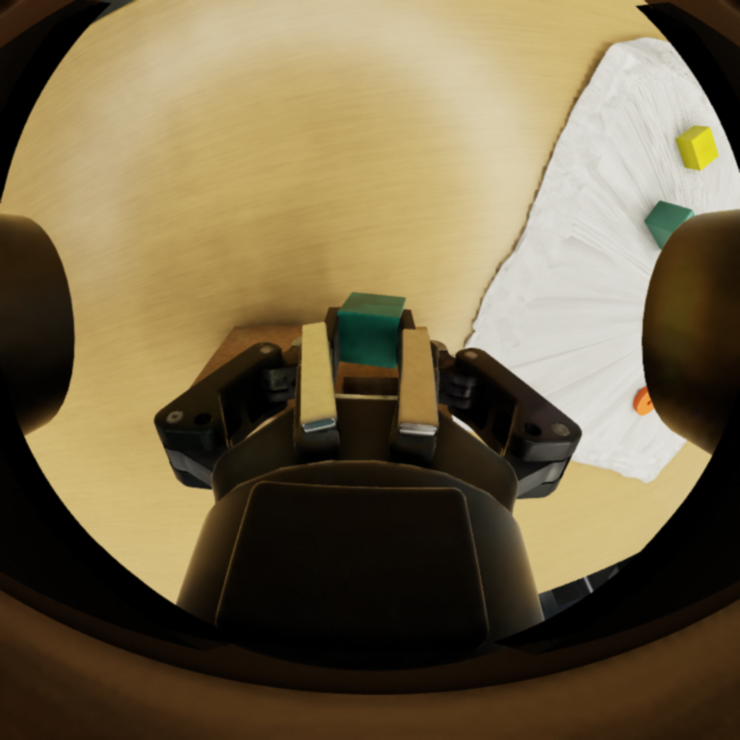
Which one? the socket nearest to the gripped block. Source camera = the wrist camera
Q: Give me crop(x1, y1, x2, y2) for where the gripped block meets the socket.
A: crop(260, 290, 440, 470)
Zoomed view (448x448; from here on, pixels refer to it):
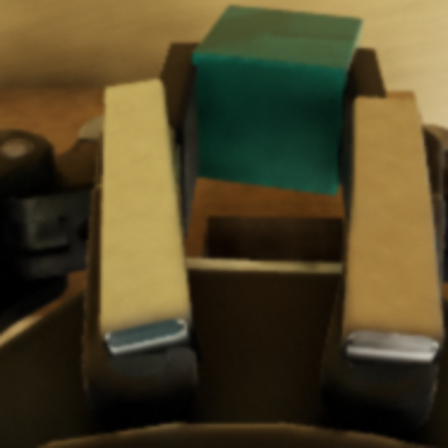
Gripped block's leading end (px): (278,154)
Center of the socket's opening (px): (274,253)
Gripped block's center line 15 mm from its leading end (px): (280,90)
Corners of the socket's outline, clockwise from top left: (207,216), (343,217), (351,294), (197,292)
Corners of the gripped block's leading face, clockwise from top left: (227,117), (355,133), (336,197), (193,178)
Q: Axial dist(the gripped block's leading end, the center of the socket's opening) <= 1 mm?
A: No
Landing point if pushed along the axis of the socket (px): (277,220)
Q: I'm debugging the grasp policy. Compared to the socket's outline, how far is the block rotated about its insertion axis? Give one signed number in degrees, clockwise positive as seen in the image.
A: 12°
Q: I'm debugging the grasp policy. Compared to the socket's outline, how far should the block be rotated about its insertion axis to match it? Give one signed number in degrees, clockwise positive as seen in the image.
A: -12°
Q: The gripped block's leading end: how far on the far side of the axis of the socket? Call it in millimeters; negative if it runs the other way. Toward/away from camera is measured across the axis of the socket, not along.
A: 13
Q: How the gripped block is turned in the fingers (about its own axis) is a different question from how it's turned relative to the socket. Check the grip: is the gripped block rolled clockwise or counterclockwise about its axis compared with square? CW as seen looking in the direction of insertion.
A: Clockwise
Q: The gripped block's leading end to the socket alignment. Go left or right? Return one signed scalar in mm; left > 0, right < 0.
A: 0
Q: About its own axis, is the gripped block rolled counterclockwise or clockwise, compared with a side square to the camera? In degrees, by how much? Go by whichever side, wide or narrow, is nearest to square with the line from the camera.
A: 11° clockwise
